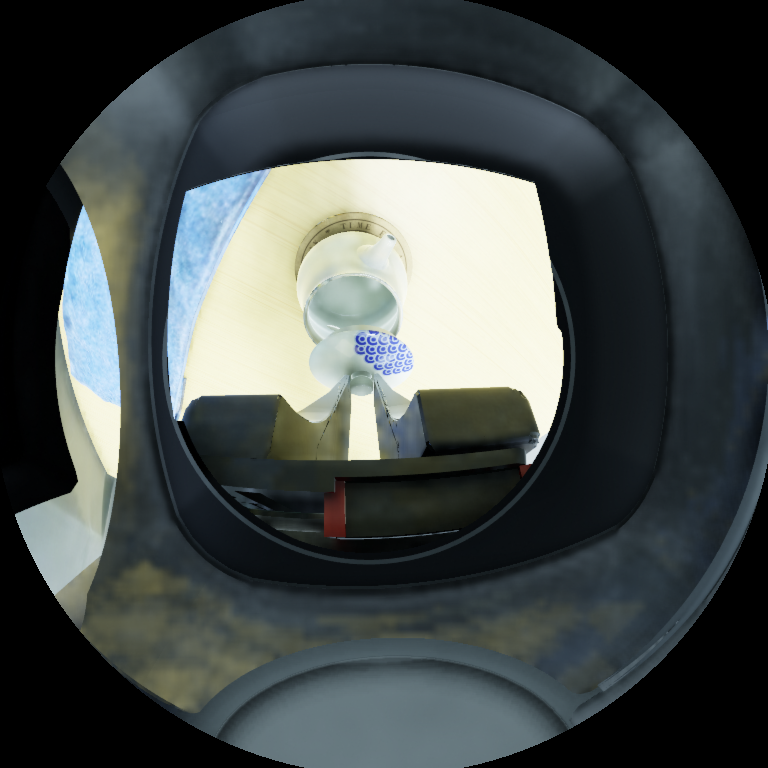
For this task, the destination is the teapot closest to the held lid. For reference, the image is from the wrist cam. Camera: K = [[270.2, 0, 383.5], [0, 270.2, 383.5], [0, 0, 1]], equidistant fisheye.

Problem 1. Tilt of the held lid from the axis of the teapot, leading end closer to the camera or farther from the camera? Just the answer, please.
closer
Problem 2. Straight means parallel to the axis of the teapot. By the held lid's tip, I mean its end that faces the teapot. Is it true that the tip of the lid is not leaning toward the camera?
No
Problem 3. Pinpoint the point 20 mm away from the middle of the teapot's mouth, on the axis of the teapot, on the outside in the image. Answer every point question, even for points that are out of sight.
(354, 338)
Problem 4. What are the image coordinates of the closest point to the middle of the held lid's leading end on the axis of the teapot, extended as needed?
(353, 329)
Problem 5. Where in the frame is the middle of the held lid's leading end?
(361, 352)
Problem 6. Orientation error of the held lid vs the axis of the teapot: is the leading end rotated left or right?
right
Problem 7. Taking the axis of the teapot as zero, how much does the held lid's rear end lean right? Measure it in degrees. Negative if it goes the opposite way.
-3
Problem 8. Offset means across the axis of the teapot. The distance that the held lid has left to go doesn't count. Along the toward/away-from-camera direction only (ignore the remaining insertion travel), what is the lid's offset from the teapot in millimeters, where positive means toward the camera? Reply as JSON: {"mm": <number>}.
{"mm": -18.1}
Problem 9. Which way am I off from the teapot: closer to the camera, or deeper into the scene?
Deeper into the scene.
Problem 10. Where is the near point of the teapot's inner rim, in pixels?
(350, 275)
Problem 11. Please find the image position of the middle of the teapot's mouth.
(353, 319)
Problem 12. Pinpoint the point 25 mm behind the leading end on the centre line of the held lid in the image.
(361, 386)
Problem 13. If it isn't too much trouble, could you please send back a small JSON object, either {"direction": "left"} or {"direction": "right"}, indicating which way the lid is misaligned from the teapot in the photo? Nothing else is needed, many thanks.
{"direction": "right"}
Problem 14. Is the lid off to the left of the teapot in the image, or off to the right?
It's off to the right.
